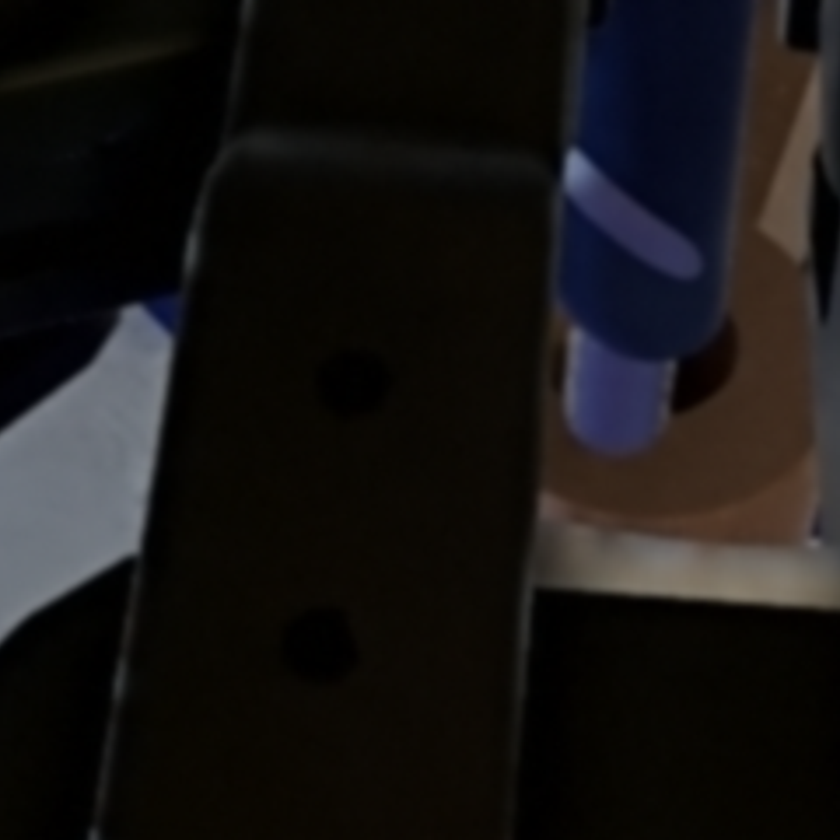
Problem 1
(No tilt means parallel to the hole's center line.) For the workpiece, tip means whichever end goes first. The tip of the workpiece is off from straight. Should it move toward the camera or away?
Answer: away

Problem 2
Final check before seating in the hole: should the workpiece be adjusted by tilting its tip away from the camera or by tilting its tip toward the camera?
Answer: It should be adjusted by tilting its tip 4° away from the camera.

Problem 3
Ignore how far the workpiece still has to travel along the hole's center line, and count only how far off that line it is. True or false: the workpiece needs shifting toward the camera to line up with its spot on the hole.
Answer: False

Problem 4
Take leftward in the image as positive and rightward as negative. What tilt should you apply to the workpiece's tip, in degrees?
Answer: 3°
